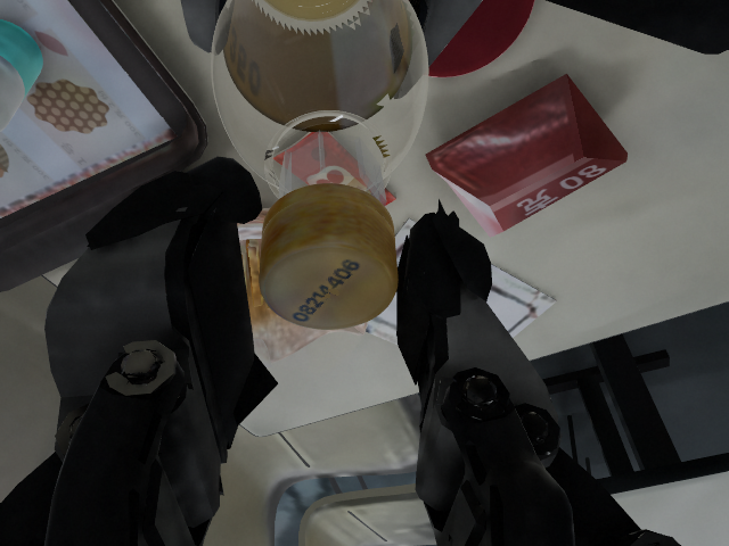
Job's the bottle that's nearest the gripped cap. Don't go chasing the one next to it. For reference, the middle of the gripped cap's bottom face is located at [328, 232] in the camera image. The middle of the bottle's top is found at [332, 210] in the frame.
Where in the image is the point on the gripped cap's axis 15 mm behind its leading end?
[329, 283]
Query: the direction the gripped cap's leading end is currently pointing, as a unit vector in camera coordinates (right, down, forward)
[-0.04, -0.74, 0.67]
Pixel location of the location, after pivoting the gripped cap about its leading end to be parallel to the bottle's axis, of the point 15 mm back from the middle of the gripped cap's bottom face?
[331, 281]
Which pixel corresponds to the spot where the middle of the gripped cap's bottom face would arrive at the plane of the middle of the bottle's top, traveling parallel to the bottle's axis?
[328, 228]
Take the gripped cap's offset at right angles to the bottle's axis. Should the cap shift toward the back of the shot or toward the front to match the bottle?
Toward the front
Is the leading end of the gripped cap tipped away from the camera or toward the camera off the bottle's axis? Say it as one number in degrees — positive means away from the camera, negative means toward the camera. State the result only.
-2
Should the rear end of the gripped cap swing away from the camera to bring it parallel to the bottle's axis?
no
